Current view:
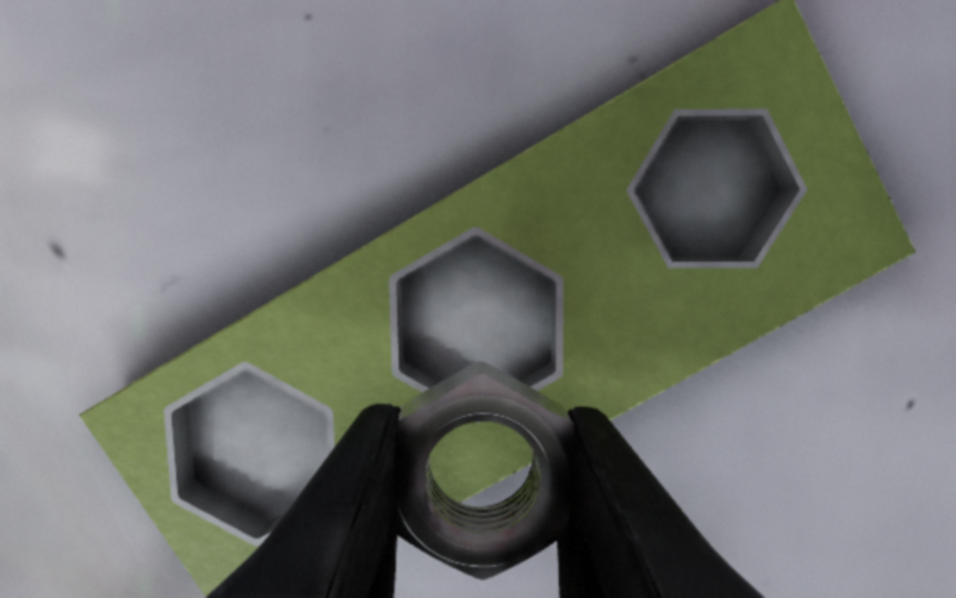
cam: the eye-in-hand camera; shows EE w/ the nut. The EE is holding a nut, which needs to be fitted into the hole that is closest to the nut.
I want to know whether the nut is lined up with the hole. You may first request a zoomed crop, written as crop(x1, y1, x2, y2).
crop(220, 88, 730, 598)
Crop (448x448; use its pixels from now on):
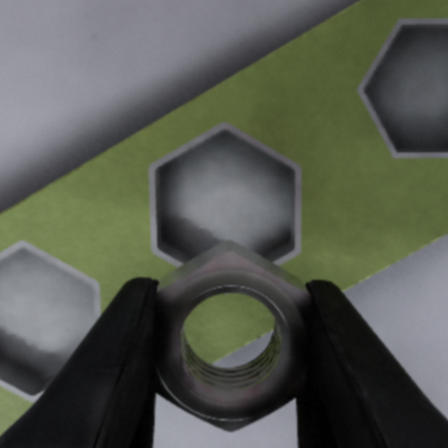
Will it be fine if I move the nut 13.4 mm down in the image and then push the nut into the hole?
No. That move goes the wrong way. Swing the nut's back end 5° down in the image, pivoting on its leading end. Move the nut 13.4 mm up in the image. Then slide it straight in.
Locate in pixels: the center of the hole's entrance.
(225,209)
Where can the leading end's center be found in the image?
(229,320)
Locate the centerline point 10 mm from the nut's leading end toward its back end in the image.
(230,340)
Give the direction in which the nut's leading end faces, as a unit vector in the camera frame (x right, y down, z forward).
[-0.01, -0.07, 1.00]
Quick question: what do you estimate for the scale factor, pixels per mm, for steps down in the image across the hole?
5.0
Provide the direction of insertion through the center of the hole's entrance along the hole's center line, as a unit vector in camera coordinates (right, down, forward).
[0.00, -0.15, 0.99]
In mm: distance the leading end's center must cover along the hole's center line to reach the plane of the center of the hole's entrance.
Hard to tell when looking along the axis: roughly 19 to 32 mm. A side view would settle it.
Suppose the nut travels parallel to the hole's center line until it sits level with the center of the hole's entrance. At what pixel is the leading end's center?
(228,275)
